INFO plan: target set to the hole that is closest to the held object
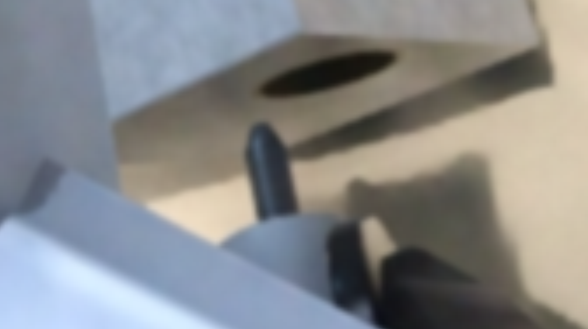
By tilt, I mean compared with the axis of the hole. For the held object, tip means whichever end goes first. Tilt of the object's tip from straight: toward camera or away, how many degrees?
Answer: Away, 13.2°
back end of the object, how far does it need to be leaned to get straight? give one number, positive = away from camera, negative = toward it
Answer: +13.2°
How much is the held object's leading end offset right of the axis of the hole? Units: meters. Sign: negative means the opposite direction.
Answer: -0.012
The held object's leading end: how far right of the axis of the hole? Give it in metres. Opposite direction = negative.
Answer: -0.012
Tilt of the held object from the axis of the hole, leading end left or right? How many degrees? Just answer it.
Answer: right, 1.3°
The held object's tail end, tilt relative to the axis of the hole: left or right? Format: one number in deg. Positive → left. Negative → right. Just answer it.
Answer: 1.3
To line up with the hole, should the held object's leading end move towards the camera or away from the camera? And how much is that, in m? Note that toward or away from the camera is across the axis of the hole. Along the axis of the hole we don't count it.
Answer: Unclear from this view: somewhere between 0.002 m away and 0.012 m away. I'd look again from closer, or from another side.
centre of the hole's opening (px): [328, 74]
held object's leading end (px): [260, 125]
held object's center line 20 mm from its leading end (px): [287, 259]
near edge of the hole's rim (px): [326, 59]
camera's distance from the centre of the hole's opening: 19.3 cm
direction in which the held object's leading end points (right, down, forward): [-0.21, -0.83, 0.52]
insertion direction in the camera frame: [-0.24, -0.92, 0.31]
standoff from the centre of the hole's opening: 0.006 m
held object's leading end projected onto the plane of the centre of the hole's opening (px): [250, 87]
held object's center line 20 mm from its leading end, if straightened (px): [293, 264]
